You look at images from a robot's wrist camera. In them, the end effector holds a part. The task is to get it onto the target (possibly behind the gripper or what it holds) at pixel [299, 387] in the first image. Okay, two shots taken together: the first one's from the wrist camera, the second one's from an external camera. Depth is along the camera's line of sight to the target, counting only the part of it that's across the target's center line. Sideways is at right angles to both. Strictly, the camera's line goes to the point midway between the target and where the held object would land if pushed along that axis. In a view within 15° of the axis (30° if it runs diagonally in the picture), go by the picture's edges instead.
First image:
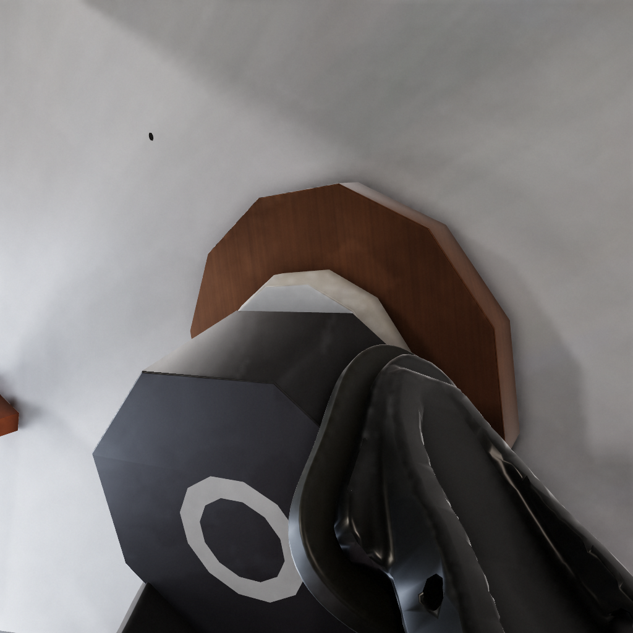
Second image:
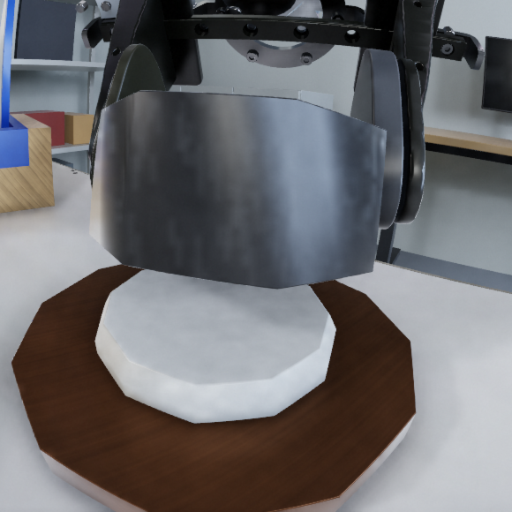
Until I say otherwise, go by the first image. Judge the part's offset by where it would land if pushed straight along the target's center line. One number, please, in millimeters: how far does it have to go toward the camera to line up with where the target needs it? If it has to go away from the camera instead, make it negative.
-3.5 mm
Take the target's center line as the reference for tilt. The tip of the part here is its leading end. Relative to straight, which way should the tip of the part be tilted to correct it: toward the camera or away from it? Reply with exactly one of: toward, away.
toward
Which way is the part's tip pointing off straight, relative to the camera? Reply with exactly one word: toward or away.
away
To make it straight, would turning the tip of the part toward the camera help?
Yes
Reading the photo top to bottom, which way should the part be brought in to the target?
Toward the top
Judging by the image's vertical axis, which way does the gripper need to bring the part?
Up
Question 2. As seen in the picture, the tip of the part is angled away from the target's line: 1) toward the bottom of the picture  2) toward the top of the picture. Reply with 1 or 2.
2
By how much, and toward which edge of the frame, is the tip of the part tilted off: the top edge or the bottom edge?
13° toward the top edge
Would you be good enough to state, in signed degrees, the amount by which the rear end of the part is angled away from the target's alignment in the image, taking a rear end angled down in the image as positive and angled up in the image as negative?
+13°
